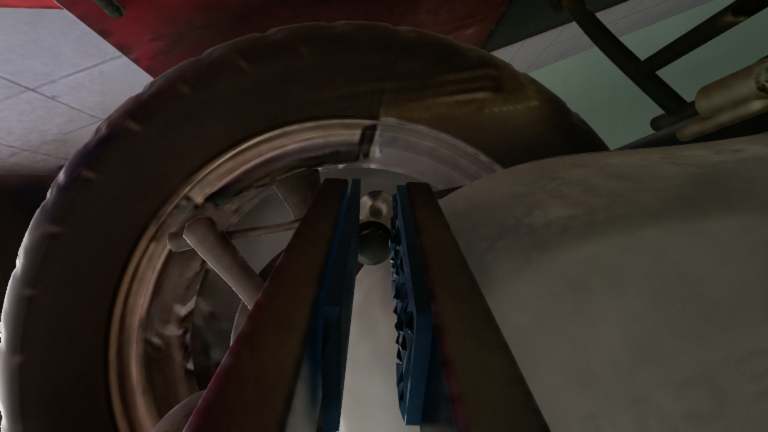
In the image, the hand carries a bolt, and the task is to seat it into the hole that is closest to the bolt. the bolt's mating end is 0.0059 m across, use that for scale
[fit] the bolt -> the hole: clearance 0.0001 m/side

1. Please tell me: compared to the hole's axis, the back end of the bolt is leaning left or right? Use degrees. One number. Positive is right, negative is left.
5
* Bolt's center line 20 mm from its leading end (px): (366, 235)
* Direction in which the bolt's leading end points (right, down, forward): [-0.15, -0.10, 0.98]
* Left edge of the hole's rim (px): (369, 210)
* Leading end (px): (360, 227)
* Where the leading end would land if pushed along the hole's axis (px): (360, 227)
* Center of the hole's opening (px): (377, 210)
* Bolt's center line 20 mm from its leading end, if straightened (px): (360, 224)
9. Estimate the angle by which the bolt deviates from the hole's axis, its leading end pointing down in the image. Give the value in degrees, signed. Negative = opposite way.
-9
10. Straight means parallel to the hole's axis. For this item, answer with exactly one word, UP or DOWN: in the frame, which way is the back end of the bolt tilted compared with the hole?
DOWN
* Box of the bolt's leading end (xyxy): [352, 218, 368, 235]
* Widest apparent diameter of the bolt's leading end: 17 px
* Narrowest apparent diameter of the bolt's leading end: 16 px
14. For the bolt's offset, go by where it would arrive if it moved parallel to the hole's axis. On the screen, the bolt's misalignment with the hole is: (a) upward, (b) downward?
(b) downward
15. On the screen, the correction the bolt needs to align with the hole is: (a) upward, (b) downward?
(a) upward
